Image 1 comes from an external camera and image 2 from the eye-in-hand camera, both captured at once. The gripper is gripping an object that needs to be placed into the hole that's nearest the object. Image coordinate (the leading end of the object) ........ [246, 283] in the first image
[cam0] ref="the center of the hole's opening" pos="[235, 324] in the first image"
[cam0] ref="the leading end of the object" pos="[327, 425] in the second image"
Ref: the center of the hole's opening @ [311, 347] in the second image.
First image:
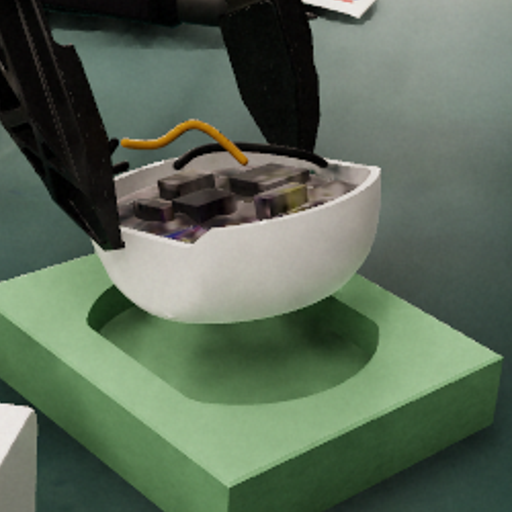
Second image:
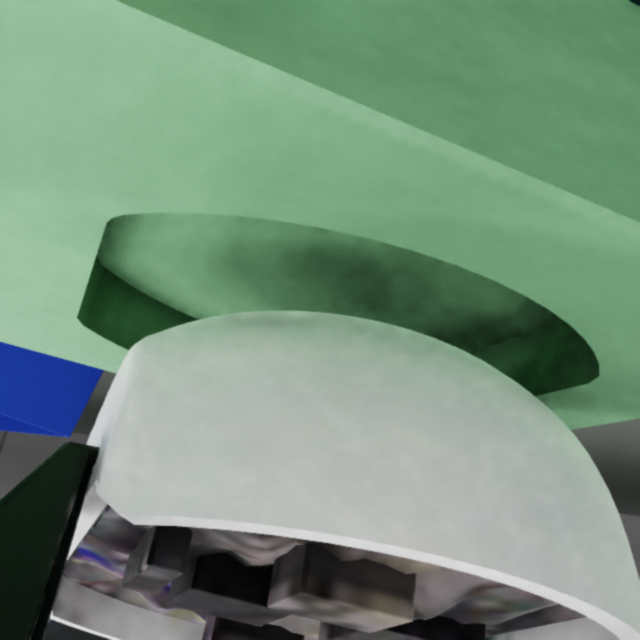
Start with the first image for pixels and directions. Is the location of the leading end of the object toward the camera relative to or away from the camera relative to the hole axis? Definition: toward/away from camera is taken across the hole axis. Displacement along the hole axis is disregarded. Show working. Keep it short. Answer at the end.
The first image: leading end at [246, 283], hole at [235, 324]
The second image: leading end at [327, 425], hole at [311, 347]
Let g be the gap along the axis, d the offset away from the first image's camera, and s the offset to the right in the first image
s ≈ 2.5 mm
In the first image it looks 11.6 mm out along the axis: 0.86 g + 0.51 d = 11.6
In the second image it looks 4.7 mm across the axis (right is positive): 0.85 d + 0.52 s = 4.7
Solving: g = 11.1 mm, d = 4.0 mm
Answer: away
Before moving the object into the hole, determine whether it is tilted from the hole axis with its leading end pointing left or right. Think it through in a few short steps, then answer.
Leading end at [246, 283]
50 mm back along its center line: [217, 106]
If it were straight, that would be at [253, 114]
The difference has a component of 36.7 px left
At about 3.84 px/mm, that's 36.7 / 3.84 = 9.6 mm
Its rear end leans asin(9.6 / 50) = 11° that way, so its leading end points right
Answer: right
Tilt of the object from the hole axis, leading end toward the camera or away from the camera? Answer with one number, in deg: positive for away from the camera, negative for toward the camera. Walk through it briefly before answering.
If it were straight, the object would be seen about 61° from end-on
It's seen about 71° from end-on
Its rear end leans 71 - 61 = 10° away from the camera, so its leading end points toward the camera
Answer: -10
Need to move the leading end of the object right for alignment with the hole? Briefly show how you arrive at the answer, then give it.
Leading end at [246, 283], hole at [235, 324]
Gap along the axis ≈ 11.2 mm
Pushed straight in, it lands at [244, 317]
Its miss has a component of 8.9 px right
Scale that way ≈ 3.56 px/mm
Offset = 8.9 / 3.56 = 2.5 mm
Answer: no
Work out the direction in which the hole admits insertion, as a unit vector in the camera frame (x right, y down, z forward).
[-0.10, 0.85, 0.52]
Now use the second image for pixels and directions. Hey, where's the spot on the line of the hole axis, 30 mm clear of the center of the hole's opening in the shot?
[269, 551]
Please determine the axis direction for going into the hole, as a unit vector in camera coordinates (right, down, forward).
[0.19, -0.92, 0.33]
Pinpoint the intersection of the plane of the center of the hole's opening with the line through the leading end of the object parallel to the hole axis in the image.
[341, 354]
